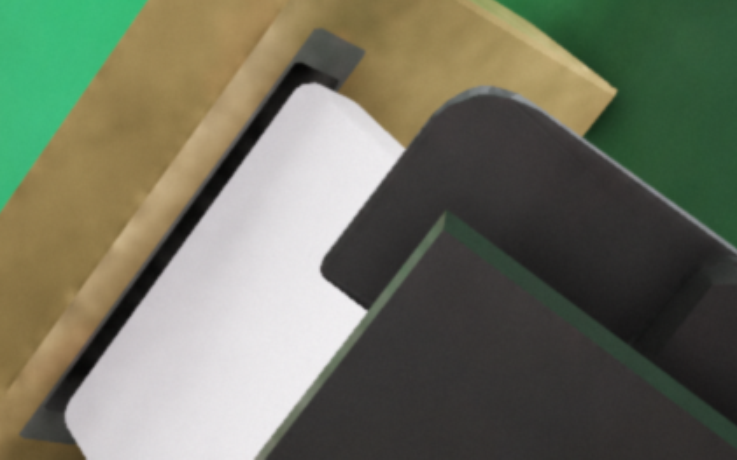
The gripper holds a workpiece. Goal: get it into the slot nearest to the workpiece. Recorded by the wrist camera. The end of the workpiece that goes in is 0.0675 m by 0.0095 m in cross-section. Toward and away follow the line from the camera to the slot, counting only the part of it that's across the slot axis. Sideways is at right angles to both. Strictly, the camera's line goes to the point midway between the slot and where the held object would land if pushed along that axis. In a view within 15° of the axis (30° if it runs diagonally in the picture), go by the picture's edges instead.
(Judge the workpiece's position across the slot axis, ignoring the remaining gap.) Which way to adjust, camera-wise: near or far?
Near.
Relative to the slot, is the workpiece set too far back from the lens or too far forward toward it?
Too far back from the lens, 1.8 mm.
